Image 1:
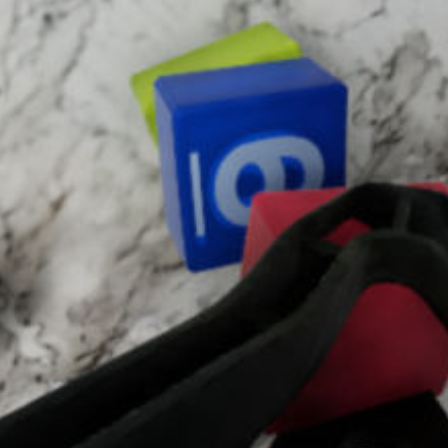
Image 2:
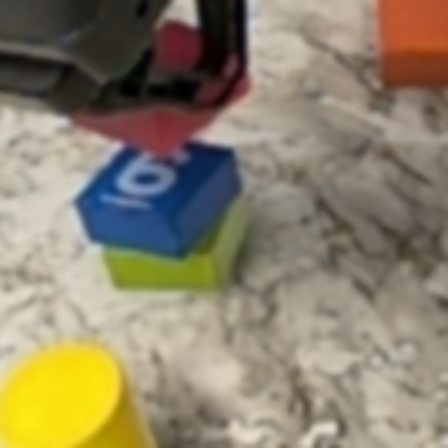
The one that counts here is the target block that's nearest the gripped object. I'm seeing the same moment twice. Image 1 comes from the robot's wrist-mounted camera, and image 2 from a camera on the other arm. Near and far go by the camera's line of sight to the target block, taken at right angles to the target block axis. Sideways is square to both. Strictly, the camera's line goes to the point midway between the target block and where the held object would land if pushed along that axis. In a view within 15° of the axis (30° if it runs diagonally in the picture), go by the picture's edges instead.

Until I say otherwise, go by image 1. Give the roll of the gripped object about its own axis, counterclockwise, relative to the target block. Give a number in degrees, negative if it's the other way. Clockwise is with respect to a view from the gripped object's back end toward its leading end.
-9

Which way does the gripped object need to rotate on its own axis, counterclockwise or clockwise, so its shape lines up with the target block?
counterclockwise

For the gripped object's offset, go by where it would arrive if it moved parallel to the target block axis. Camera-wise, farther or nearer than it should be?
Farther

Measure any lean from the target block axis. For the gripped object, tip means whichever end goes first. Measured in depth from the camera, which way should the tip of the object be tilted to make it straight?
Away from the camera

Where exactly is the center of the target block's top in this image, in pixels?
[267, 182]

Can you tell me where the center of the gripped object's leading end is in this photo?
[333, 273]

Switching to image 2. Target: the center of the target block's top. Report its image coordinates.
[152, 171]

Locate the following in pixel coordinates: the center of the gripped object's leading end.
[159, 106]

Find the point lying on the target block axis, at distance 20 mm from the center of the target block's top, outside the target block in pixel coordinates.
[135, 109]

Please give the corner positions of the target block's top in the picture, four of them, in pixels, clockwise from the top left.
[136, 129], [237, 146], [171, 219], [69, 200]

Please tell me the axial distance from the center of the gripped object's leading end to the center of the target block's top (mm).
20 mm

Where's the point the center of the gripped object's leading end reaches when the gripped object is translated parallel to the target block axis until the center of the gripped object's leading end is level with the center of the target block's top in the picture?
[175, 169]

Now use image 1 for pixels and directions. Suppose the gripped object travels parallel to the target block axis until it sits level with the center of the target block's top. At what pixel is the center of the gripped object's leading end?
[280, 207]
